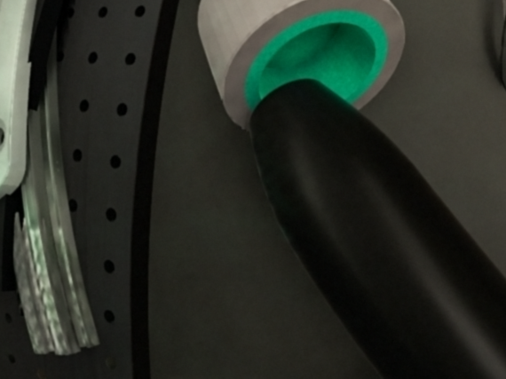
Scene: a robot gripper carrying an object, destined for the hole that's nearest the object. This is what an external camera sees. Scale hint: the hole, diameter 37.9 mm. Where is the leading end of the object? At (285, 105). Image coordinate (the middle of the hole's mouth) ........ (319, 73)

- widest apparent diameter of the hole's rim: 127 px
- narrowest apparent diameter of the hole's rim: 80 px
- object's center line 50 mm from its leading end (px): (383, 249)
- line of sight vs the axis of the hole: 52°
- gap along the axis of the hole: 4.0 mm
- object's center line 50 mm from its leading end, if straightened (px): (365, 254)
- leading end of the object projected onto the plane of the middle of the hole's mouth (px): (280, 95)

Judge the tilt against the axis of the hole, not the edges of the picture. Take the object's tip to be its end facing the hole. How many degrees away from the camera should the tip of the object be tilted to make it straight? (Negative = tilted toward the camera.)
9°

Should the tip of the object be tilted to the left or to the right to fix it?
The tip should be tilted to the right.

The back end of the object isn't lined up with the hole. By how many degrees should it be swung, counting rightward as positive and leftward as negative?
-5°
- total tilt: 10°
